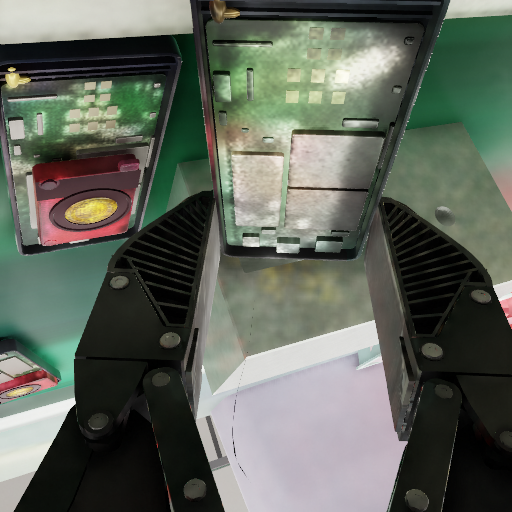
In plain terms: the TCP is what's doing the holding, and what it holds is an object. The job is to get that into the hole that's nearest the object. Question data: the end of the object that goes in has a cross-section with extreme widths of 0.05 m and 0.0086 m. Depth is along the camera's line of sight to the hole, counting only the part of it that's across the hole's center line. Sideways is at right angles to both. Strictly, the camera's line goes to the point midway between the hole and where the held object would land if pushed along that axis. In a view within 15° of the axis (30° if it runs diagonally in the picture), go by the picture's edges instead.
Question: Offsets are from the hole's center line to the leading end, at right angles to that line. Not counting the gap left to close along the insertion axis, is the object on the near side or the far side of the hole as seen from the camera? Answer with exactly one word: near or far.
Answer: near
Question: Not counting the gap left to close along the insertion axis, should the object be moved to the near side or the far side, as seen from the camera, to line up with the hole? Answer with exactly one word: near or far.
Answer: far
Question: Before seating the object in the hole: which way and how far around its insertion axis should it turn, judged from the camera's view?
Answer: counterclockwise 22°
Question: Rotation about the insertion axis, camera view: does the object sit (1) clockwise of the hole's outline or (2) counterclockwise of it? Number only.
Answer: 1
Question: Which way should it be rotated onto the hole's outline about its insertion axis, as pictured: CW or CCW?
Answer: CCW
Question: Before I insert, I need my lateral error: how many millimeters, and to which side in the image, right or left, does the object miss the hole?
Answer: 3 mm, left
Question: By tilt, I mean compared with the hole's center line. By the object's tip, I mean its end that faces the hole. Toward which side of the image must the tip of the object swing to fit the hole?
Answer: Left
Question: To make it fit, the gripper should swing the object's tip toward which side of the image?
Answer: Left
